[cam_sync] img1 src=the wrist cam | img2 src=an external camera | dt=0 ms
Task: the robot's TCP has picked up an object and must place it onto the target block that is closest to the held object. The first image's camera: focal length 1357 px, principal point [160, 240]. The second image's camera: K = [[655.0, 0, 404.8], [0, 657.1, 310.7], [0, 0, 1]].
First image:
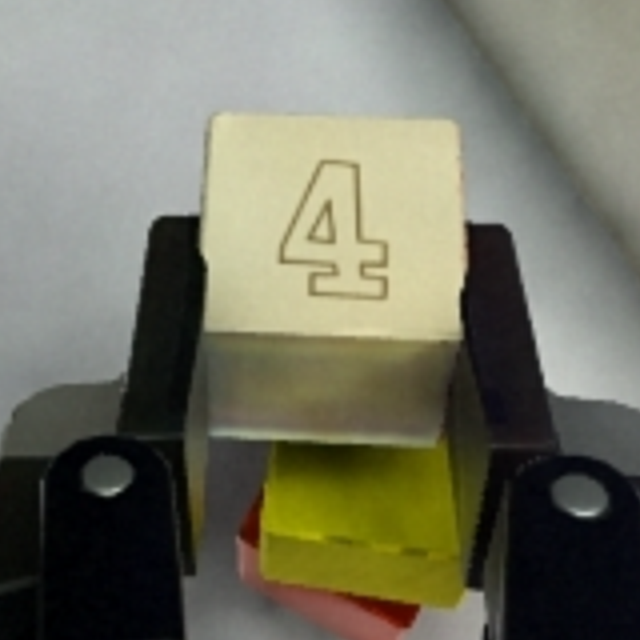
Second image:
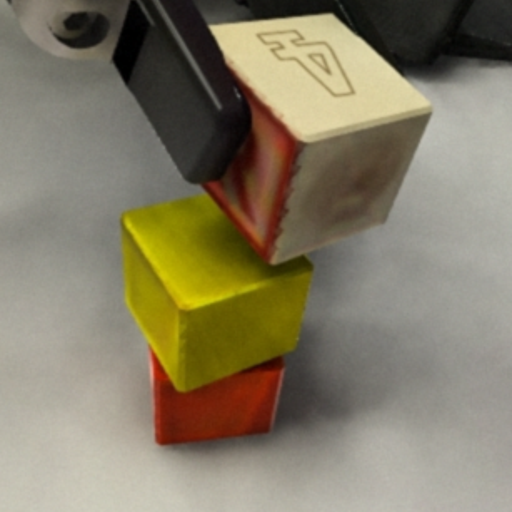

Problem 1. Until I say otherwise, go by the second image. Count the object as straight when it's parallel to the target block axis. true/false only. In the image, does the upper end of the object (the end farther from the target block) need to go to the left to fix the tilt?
true

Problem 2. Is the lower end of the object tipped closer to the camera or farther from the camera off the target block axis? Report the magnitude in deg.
farther, 4°

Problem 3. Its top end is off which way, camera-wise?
Toward the camera.

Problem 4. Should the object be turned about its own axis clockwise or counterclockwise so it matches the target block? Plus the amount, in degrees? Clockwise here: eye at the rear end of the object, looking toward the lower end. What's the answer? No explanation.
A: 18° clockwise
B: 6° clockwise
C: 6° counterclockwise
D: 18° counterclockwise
B

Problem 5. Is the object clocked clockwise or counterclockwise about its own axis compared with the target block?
counterclockwise
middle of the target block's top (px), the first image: [385, 438]
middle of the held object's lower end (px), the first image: [322, 339]
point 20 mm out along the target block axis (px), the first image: [400, 385]
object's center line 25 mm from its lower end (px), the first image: [330, 233]
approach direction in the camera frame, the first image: [0.06, 0.45, 0.89]
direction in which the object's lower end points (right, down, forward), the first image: [0.06, 0.54, 0.84]
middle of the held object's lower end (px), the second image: [287, 194]
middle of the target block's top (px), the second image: [219, 238]
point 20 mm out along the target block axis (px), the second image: [225, 158]
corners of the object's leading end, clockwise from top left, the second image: [179, 163], [301, 133], [387, 224], [269, 270]
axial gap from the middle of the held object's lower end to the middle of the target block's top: 14.2 mm
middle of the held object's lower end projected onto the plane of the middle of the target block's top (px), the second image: [278, 248]
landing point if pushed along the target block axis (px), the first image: [317, 379]
